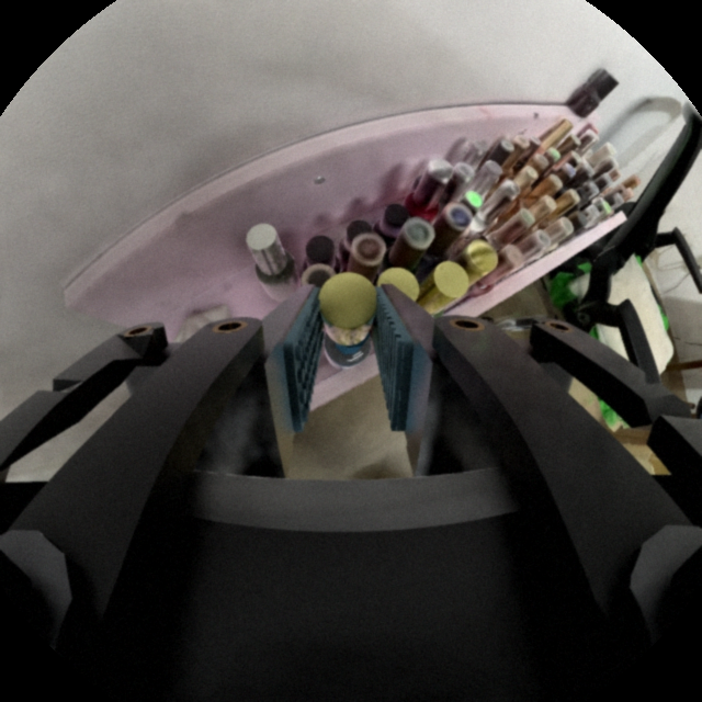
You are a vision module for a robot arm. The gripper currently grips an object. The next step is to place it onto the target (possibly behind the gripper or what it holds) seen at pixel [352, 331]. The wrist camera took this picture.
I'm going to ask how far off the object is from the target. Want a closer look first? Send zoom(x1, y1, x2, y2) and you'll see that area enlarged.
zoom(290, 270, 400, 380)
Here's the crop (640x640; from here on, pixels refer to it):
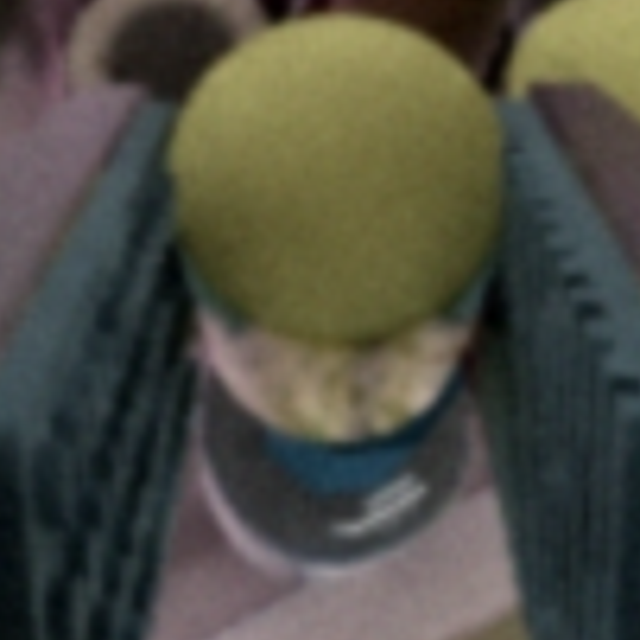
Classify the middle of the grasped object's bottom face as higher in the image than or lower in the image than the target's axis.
Higher
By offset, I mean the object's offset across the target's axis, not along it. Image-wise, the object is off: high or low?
High
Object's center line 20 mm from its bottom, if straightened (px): (353, 248)
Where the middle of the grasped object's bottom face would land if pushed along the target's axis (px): (334, 315)
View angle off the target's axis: 11°
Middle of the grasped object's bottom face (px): (336, 310)
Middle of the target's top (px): (365, 357)
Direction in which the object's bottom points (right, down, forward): [-0.02, 0.14, 0.99]
